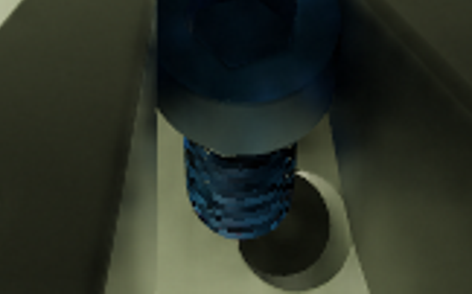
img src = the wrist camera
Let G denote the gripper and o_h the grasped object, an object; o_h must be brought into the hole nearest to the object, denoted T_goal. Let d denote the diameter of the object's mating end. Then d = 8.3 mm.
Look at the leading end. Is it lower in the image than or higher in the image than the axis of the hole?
higher
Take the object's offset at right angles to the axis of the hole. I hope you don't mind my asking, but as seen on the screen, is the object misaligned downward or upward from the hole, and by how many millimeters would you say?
Upward, 3 mm
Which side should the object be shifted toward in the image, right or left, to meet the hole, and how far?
Right, 4 mm
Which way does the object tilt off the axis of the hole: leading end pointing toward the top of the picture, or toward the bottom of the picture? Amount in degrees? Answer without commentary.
down, 24 deg
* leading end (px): (239, 187)
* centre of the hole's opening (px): (294, 230)
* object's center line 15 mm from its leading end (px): (240, 101)
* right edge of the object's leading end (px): (294, 186)
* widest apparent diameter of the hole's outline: 120 px
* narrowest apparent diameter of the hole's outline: 112 px
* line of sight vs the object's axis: 23 deg
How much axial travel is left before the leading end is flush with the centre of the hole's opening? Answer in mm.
Unclear when looking along the axis: roughly 0 to 12 mm. A look from the side would help.
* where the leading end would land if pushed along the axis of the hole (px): (236, 186)
